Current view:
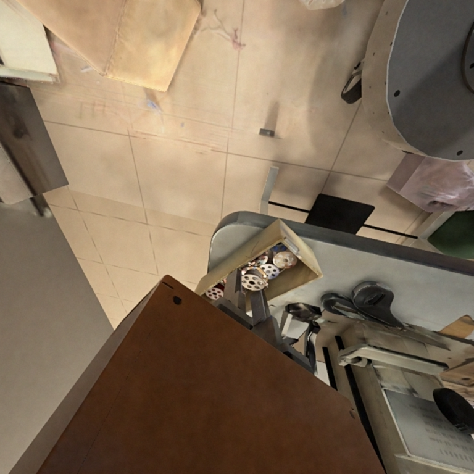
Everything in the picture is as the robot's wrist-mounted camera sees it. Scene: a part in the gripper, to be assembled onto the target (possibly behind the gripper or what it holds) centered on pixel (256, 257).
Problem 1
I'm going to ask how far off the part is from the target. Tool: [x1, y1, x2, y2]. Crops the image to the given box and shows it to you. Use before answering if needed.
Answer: [200, 210, 300, 310]
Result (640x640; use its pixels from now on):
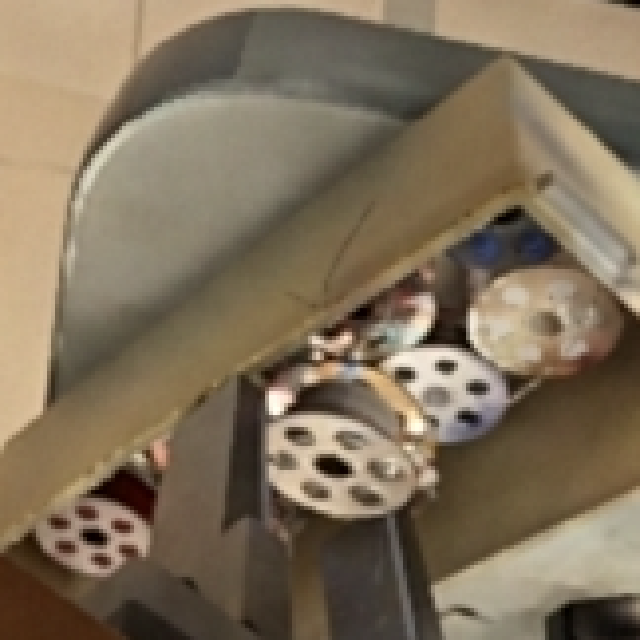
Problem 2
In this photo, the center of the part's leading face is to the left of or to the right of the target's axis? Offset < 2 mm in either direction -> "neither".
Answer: neither
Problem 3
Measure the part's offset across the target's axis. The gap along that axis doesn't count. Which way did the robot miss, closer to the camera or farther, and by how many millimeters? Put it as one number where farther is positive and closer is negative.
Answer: +2.0 mm
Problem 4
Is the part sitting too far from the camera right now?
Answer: Yes
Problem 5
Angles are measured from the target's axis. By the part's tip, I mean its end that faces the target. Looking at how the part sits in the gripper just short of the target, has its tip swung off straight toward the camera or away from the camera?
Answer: Its tip has swung 6° toward the camera.
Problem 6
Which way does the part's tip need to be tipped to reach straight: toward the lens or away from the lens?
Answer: Away from the lens, by 6°.
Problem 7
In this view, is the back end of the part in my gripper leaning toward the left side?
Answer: Yes
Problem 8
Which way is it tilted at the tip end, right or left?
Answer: right
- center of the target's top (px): (359, 306)
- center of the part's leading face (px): (345, 410)
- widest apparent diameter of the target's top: 147 px
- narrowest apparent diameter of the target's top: 109 px
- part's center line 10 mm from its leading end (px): (333, 461)
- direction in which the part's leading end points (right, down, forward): [0.27, -0.64, 0.72]
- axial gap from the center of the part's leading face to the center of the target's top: 23.4 mm
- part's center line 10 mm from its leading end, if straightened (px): (340, 458)
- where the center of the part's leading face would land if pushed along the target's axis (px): (356, 313)
